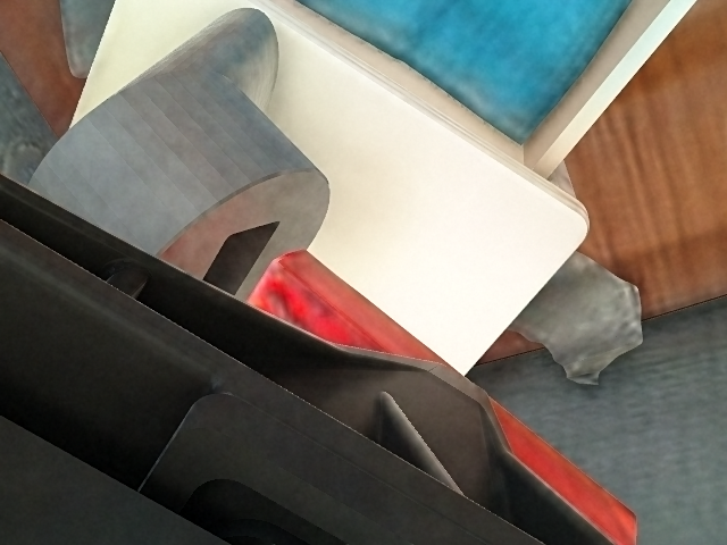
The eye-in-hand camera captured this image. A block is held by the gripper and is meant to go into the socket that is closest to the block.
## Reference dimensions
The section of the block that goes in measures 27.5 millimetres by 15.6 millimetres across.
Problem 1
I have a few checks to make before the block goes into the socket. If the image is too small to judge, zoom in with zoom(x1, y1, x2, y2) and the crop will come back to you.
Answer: zoom(120, 230, 330, 440)
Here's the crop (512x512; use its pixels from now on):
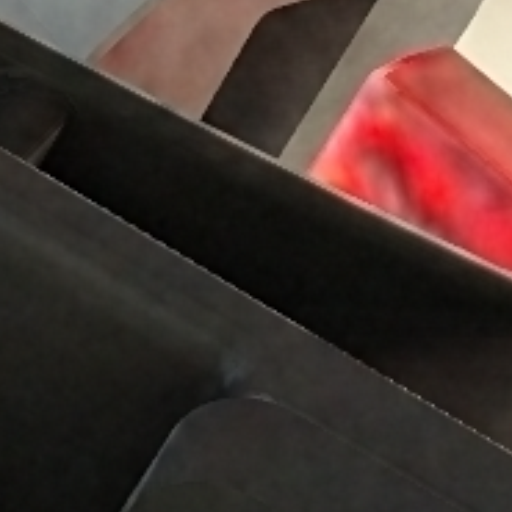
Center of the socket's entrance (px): (263, 104)
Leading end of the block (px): (329, 172)
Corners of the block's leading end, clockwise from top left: (367, 63), (447, 36), (296, 267), (207, 313)
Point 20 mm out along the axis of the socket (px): (407, 267)
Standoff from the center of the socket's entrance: 9.8 mm
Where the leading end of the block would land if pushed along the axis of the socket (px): (259, 93)
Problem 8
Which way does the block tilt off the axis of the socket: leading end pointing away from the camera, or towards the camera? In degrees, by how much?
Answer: Towards, 4°
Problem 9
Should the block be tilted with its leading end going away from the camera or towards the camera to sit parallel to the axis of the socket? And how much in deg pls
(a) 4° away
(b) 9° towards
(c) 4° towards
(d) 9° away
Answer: a
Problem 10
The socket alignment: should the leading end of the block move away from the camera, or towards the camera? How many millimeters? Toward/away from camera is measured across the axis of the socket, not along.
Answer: Away, 2.5 mm
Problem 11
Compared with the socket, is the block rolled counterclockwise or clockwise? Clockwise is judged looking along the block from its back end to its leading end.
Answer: Clockwise
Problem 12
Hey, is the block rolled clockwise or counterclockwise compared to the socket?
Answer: Clockwise
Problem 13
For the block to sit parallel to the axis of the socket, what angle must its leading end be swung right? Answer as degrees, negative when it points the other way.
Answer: +8
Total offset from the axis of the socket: 2.6 mm
